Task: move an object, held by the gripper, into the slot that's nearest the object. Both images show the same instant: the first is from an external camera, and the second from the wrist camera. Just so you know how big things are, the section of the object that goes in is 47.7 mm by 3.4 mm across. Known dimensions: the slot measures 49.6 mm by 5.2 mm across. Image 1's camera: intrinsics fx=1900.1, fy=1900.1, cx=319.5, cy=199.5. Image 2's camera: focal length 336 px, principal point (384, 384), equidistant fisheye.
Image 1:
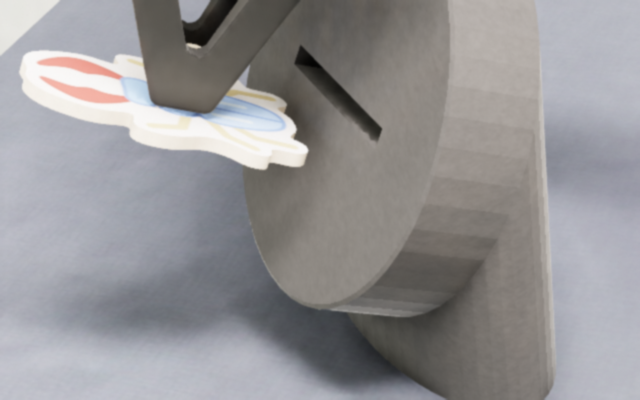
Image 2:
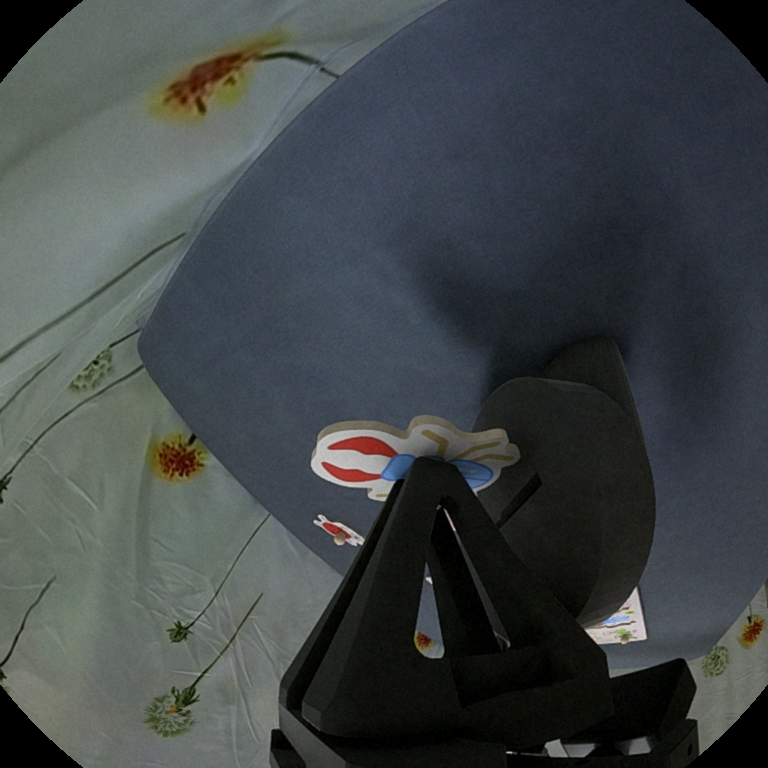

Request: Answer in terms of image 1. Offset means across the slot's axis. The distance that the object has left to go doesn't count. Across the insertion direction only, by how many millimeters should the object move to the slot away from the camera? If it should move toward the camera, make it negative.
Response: -9.5 mm

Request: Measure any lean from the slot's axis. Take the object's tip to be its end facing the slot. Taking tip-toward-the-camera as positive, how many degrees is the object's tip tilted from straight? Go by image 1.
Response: 11 degrees

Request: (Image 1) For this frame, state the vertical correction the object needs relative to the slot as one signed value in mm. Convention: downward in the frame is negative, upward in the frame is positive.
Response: +10.1 mm

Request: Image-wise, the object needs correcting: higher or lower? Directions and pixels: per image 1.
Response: Higher

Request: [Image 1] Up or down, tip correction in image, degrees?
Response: Up 3°
